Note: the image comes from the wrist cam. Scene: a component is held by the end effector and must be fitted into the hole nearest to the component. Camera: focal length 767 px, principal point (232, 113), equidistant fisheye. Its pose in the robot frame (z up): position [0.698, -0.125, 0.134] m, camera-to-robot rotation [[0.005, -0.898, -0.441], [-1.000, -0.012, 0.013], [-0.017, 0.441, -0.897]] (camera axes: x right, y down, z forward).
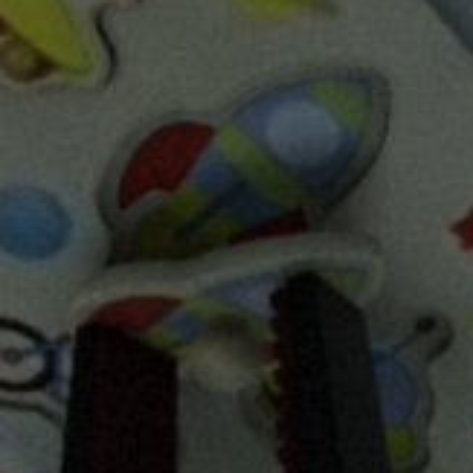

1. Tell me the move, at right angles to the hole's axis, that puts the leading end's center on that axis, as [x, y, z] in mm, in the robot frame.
[11.9, -3.9, 0.0]
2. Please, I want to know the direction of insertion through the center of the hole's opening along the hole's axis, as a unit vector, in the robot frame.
[0.00, 0.00, -1.00]
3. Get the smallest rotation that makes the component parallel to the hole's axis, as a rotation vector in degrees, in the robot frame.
[-1, 25, 0]
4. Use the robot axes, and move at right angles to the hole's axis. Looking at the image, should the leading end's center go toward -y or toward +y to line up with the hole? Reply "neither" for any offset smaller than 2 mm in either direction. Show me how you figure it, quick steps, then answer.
Move to the right ≈ 3.6 mm, along [-0.03, -1.00, 0.00]
Move away from the viewer ≈ -12.0 mm, along [-1.00, 0.03, 0.00]
y: 3.6 × -1.0 + -12.0 × 0.03 = -4.0 mm
Answer: -y
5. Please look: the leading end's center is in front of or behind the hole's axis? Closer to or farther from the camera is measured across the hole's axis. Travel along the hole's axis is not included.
Behind
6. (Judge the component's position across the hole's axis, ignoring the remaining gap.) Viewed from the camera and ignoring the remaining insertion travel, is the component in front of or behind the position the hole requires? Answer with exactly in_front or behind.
behind
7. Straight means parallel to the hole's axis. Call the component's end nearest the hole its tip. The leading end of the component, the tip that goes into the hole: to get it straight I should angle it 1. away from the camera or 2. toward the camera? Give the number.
1
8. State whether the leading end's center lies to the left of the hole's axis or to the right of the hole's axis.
Left
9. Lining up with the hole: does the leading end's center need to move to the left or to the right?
Right
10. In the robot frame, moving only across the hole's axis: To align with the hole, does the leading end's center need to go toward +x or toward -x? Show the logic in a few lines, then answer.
Move to the right ≈ 3.6 mm, along [-0.03, -1.00, 0.00]
Move away from the viewer ≈ -12.0 mm, along [-1.00, 0.03, 0.00]
x: 3.6 × -0.03 + -12.0 × -1.0 = 11.9 mm
Answer: +x
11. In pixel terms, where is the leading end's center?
(215, 307)
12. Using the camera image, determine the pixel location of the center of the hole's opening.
(238, 194)
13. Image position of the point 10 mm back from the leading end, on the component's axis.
(214, 357)
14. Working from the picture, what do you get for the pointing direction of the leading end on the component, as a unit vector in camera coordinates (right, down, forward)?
[0.00, -0.78, 0.63]
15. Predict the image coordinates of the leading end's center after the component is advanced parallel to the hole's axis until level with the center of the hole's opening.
(218, 243)
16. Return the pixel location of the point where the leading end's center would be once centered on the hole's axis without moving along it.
(237, 256)
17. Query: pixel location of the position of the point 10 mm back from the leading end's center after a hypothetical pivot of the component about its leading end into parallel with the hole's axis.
(213, 344)
